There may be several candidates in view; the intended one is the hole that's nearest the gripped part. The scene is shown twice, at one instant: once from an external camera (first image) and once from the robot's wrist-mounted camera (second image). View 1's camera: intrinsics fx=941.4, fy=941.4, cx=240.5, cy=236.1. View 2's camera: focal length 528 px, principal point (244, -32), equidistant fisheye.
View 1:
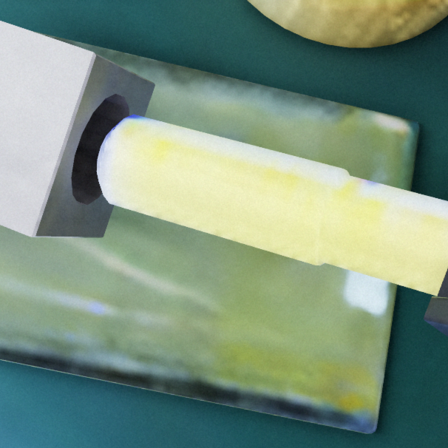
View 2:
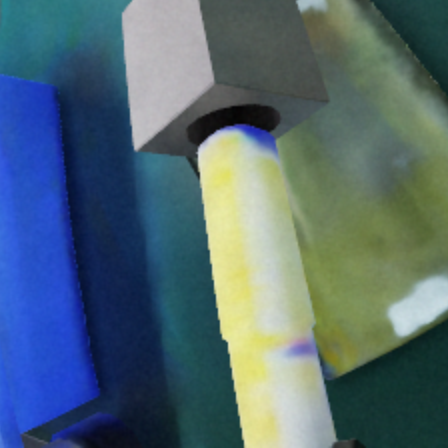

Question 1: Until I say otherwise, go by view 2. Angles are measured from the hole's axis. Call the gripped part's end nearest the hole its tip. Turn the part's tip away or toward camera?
toward

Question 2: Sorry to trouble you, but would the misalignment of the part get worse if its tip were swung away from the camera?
Yes

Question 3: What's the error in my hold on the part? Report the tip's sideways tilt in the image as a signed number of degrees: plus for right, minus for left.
2°

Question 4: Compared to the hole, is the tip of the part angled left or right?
Right.

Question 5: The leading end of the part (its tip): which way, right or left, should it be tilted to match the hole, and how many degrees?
Left, 2°
